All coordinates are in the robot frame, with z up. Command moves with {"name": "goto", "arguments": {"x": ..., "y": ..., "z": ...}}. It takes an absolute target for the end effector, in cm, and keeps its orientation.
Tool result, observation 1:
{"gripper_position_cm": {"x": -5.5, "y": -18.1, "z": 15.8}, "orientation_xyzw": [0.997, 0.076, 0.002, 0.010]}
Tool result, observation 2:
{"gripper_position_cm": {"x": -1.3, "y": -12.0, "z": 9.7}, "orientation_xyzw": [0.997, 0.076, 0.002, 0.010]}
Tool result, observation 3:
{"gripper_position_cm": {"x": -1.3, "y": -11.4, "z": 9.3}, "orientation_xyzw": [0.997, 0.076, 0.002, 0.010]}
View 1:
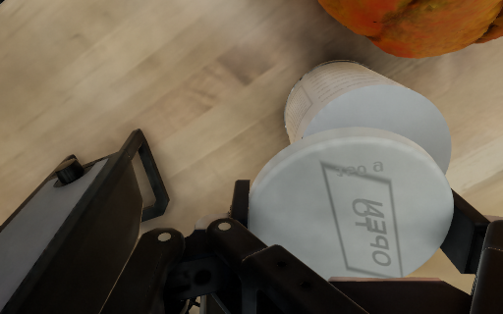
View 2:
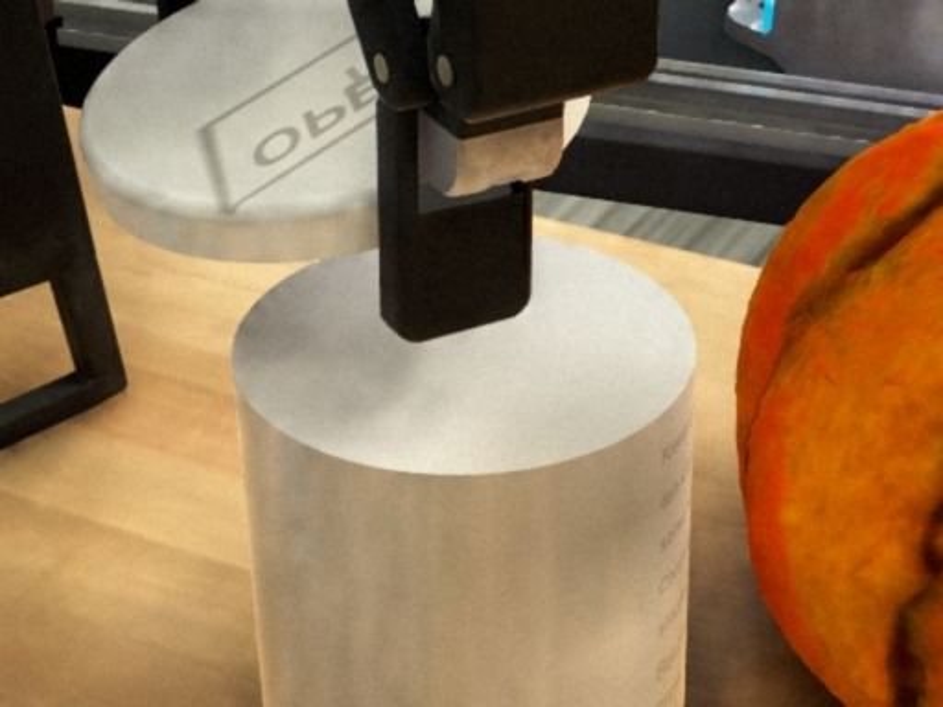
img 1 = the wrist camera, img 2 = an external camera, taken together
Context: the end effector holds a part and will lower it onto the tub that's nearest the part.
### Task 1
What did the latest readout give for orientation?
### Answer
[0.997, 0.076, 0.002, 0.010]
